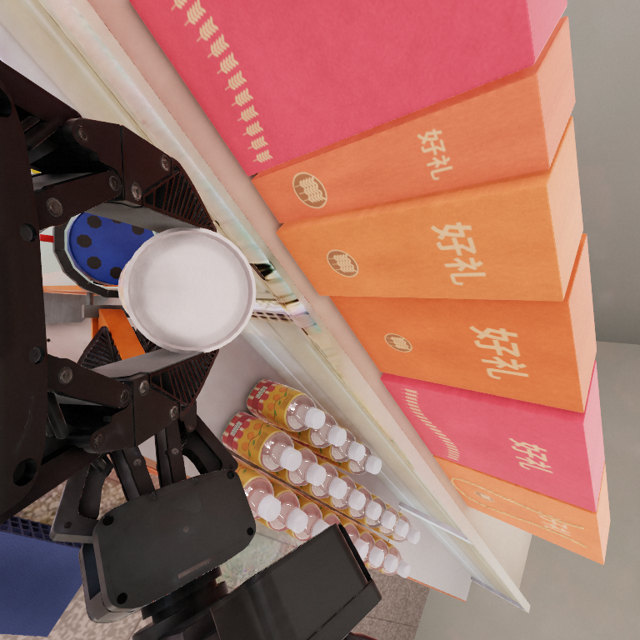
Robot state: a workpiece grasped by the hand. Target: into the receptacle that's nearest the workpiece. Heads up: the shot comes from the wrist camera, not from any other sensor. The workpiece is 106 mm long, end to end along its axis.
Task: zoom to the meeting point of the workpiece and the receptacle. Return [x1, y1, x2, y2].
[30, 150, 360, 480]
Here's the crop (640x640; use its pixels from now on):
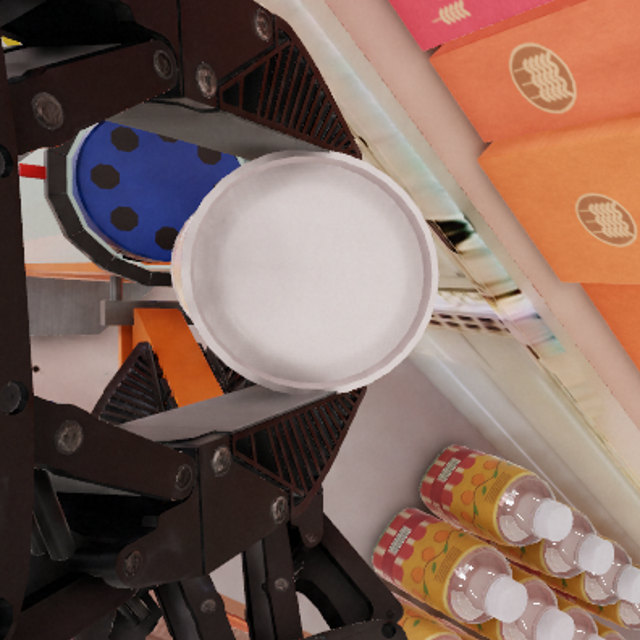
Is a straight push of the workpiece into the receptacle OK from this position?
No. Swing the workpiece's back end 14.0° farther from the camera, pivoting on its leading end. Move the workpiece 35.3 mm up in the image and 16.4 mm closer to the camera. Then guide it straight in.
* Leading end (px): (262, 270)
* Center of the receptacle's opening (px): (170, 186)
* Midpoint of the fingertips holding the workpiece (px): (327, 273)
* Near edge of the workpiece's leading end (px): (172, 284)
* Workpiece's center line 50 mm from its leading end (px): (284, 272)
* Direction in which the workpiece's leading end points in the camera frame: [-0.51, -0.08, 0.85]
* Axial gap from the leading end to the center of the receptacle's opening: 31.0 mm
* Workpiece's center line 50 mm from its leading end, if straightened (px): (322, 271)
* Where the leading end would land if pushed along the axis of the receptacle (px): (232, 270)
